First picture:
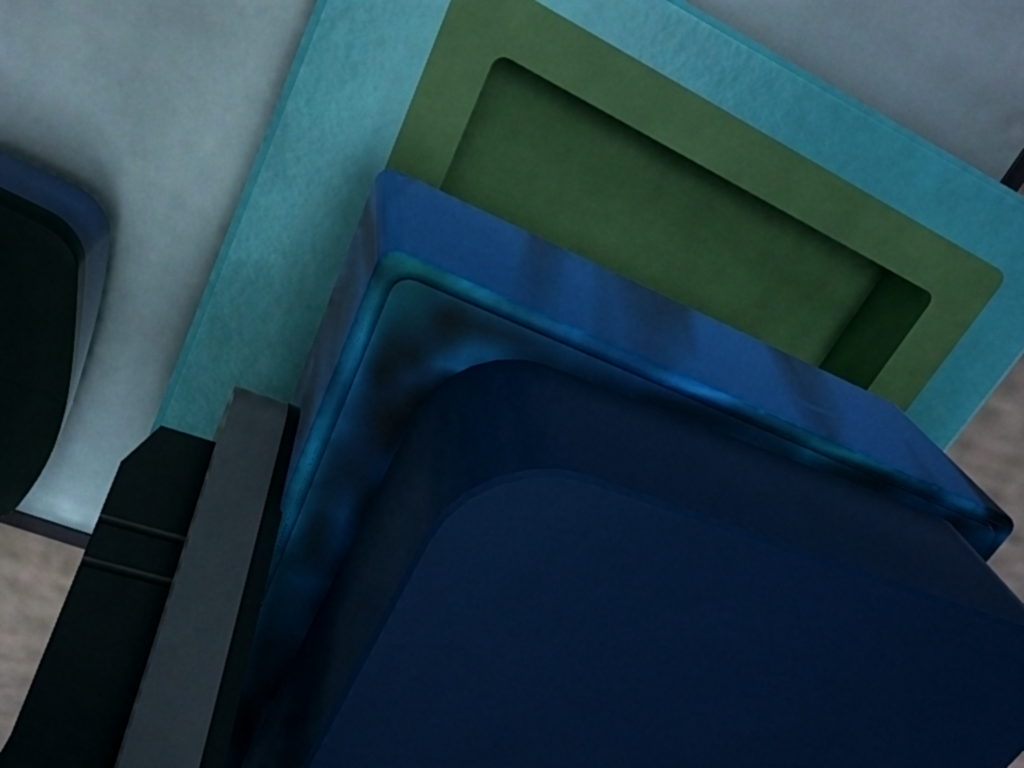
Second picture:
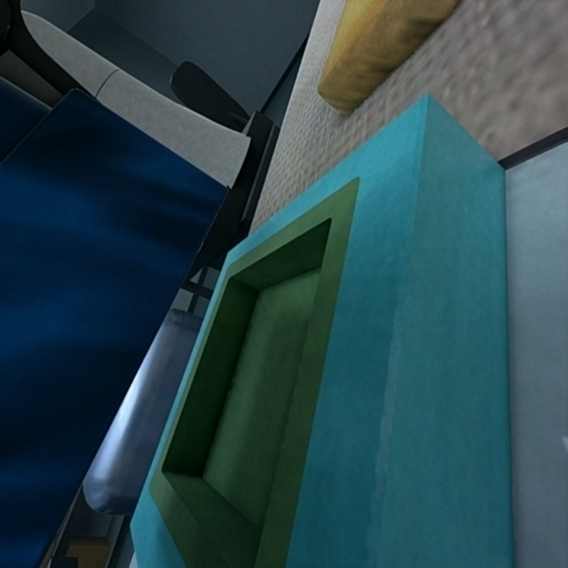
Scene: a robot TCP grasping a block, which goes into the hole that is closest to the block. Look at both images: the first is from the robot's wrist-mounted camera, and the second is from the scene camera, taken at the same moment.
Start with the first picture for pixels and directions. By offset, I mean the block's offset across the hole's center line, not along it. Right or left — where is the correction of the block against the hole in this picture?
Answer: Right
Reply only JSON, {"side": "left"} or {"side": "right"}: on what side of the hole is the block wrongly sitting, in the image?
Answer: {"side": "left"}
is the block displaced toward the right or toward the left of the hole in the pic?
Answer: toward the left
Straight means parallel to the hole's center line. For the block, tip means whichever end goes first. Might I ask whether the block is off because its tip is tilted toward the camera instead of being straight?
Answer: Yes
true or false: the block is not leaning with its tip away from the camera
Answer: true
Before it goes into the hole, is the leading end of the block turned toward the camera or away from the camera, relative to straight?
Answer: toward
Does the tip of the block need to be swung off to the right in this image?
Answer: Yes.
